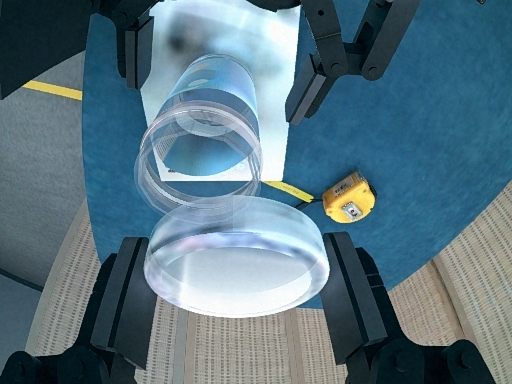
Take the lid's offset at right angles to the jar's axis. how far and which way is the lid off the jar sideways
16 mm right

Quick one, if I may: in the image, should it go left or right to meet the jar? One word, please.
left

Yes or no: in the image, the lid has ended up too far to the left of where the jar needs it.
No
